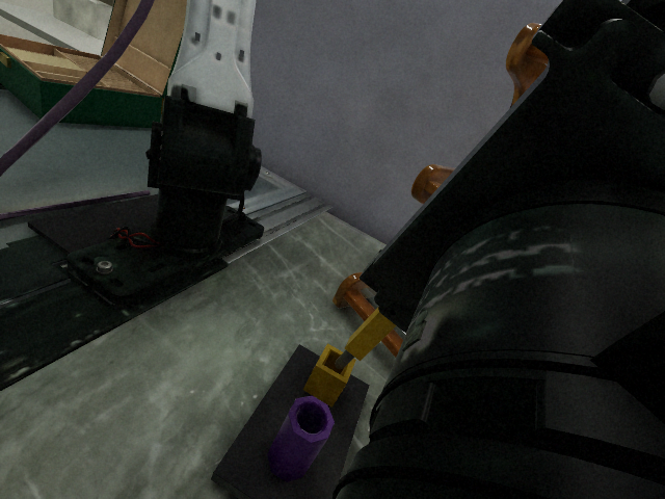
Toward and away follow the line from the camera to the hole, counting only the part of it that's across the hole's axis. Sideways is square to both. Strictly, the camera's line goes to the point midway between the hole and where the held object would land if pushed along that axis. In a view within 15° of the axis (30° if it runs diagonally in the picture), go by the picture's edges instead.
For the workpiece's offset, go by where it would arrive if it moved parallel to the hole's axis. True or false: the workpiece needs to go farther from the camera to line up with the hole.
True

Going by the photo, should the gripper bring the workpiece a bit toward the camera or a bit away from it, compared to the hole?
A bit away from the camera, 4.8 mm.

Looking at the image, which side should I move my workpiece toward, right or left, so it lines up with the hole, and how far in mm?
Left, 2.2 mm

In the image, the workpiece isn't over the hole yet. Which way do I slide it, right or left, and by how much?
Left, 2.2 mm

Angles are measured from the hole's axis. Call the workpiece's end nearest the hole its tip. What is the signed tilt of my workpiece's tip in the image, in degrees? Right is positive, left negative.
-11°

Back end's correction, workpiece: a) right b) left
b
